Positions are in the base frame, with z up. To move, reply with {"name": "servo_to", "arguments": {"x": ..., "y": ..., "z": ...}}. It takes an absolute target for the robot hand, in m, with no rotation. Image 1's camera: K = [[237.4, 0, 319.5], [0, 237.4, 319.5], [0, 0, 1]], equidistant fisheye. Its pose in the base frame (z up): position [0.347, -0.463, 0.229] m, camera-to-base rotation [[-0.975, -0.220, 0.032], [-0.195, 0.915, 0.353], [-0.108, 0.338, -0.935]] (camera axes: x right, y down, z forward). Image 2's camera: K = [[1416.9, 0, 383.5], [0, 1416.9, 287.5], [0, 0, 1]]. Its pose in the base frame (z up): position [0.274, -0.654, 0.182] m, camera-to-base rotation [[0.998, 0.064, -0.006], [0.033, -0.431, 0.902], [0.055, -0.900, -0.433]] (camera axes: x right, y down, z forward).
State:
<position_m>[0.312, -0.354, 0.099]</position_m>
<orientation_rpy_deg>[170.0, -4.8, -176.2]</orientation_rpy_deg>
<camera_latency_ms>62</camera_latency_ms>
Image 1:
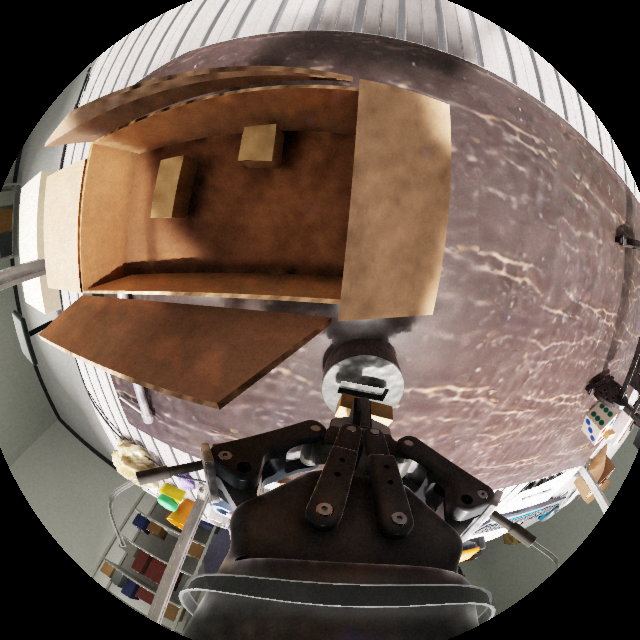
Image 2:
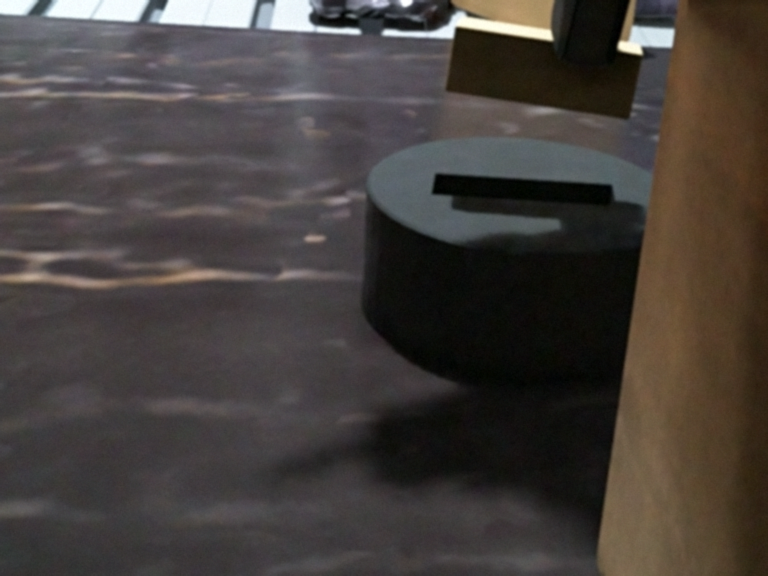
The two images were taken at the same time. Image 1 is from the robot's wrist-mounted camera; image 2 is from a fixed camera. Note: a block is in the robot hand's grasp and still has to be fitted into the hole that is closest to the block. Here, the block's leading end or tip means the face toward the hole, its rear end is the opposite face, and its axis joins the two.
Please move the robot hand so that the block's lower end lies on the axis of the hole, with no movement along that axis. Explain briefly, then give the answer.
Now at [0.312, -0.354, 0.099]
Move by [-0.001, 0.004, 0.000]
x: 0.312 - 0.001 = 0.311
y: -0.354 + 0.004 = -0.350
z: 0.099 + 0.000 = 0.099
Answer: {"name": "servo_to", "arguments": {"x": 0.311, "y": -0.350, "z": 0.099}}
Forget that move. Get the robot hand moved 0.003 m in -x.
{"name": "servo_to", "arguments": {"x": 0.309, "y": -0.354, "z": 0.099}}
